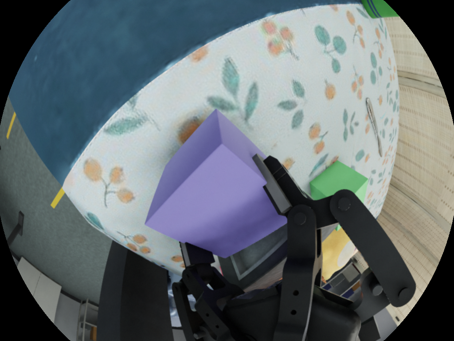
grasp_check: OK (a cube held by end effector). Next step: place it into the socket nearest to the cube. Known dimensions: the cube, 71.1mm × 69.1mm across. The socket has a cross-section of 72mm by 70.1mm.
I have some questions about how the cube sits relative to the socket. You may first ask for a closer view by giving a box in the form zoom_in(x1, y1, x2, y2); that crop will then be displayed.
zoom_in(110, 91, 360, 341)
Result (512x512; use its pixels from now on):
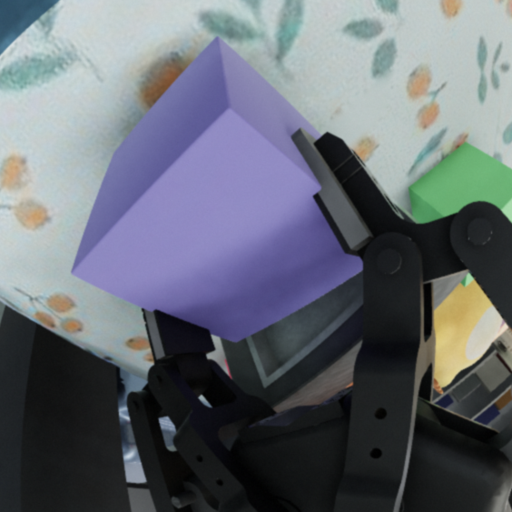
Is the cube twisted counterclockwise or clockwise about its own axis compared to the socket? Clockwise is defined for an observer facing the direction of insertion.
clockwise
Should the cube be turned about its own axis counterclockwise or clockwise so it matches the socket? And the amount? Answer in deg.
counterclockwise, 12°
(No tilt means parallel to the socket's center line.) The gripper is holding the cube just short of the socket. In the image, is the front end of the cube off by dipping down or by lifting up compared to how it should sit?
down
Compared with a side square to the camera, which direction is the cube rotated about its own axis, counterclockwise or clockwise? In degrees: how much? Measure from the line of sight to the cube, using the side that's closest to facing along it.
clockwise, 29°
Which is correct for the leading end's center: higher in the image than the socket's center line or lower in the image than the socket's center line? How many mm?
higher, 12 mm
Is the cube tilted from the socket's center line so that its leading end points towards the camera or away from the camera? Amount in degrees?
away, 1°
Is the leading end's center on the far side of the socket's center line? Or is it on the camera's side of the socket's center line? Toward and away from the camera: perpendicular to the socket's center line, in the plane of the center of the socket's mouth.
camera's side
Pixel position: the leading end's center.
(287, 236)
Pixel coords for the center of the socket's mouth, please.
(290, 268)
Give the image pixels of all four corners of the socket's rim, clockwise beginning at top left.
(307, 168), (392, 260), (266, 377), (227, 269)
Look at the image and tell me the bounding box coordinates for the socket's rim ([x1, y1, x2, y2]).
[227, 168, 392, 377]
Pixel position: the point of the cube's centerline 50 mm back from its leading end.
(195, 174)
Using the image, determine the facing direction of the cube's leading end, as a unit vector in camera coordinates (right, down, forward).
[0.71, 0.55, 0.45]
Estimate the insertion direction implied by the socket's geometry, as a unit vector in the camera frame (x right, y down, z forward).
[0.78, 0.43, 0.46]
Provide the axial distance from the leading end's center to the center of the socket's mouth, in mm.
11 mm
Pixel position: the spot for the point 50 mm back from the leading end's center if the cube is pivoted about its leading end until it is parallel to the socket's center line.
(185, 191)
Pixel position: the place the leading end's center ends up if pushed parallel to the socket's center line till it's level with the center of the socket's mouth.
(303, 243)
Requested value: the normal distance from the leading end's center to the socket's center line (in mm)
12 mm
